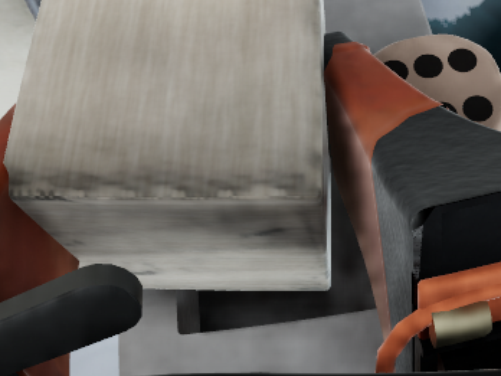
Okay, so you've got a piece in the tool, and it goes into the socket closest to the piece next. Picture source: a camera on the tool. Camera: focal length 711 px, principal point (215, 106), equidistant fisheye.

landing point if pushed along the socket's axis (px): (220, 189)
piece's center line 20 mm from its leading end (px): (199, 136)
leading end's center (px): (216, 180)
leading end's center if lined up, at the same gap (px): (288, 194)

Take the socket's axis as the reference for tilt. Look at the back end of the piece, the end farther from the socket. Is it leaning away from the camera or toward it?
Toward it

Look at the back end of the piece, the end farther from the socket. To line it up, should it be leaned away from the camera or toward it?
Away
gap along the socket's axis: 4 mm

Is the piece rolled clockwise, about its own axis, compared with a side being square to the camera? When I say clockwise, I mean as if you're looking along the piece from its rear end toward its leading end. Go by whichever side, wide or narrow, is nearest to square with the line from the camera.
yes
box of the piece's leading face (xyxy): [95, 79, 330, 291]

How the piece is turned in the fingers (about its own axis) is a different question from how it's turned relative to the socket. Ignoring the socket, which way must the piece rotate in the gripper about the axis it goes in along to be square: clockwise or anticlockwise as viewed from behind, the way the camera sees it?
anticlockwise

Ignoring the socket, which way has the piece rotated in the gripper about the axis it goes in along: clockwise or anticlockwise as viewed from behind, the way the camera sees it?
clockwise
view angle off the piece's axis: 26°
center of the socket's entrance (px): (290, 203)
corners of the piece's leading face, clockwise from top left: (123, 86), (328, 79), (330, 291), (95, 287)

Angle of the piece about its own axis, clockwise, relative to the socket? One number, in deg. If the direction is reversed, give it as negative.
8

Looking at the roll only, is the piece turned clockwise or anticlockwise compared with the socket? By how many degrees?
8° clockwise
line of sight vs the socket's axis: 27°

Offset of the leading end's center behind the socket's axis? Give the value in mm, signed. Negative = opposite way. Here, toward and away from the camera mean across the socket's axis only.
8
